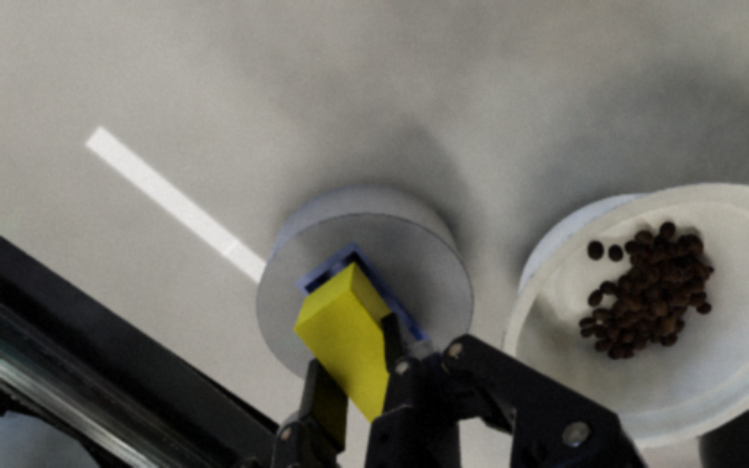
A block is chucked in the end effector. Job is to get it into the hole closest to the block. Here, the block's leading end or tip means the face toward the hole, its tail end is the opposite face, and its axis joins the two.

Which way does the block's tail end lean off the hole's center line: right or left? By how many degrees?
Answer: Left, 1°
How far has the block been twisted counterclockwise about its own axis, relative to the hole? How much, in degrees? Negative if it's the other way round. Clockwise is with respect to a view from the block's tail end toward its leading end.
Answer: 0
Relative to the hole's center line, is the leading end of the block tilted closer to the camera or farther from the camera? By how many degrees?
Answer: Farther, 7°
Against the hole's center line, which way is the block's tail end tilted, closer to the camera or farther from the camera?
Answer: Closer
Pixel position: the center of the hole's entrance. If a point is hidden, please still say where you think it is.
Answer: [365, 313]
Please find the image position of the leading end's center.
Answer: [365, 327]
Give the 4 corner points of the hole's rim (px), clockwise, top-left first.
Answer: [301, 284], [356, 251], [426, 341], [374, 369]
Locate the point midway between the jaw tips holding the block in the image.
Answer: [364, 351]
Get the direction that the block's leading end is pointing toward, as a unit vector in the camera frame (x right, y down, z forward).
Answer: [-0.01, -0.31, 0.95]
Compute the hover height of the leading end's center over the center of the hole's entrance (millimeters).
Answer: 10.4 mm
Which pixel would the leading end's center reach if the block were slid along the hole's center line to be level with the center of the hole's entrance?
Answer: [365, 314]
